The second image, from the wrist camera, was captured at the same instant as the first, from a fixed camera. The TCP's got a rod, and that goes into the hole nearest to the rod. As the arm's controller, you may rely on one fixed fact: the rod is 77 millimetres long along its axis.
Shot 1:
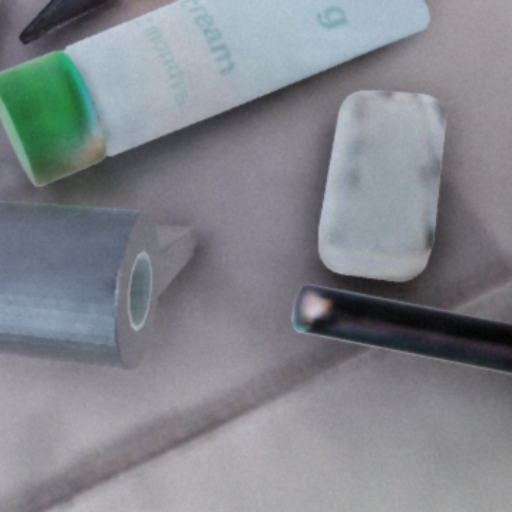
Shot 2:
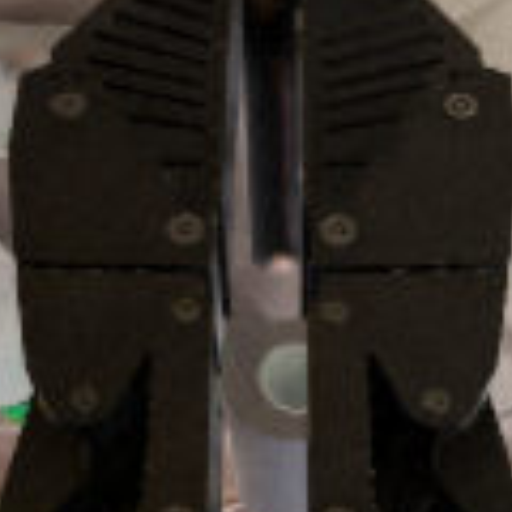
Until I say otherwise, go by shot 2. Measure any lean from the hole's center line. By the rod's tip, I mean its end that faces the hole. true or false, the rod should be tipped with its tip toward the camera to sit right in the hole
false

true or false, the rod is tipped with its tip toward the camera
true

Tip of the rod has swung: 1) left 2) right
1

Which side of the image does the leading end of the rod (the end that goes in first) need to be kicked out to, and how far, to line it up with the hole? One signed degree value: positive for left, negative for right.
-2°

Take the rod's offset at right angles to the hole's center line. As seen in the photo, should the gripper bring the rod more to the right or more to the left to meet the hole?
It should bring it more to the right.

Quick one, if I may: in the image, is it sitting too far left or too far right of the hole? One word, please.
left

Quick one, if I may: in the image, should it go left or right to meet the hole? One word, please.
right

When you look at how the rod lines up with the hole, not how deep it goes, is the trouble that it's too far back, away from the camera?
Yes

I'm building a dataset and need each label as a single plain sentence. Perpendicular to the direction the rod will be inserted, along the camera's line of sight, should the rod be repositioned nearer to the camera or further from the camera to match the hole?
It should be repositioned nearer to the camera.

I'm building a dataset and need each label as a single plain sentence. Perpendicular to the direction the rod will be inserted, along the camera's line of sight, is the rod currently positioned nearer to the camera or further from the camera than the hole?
It is positioned further from the camera.
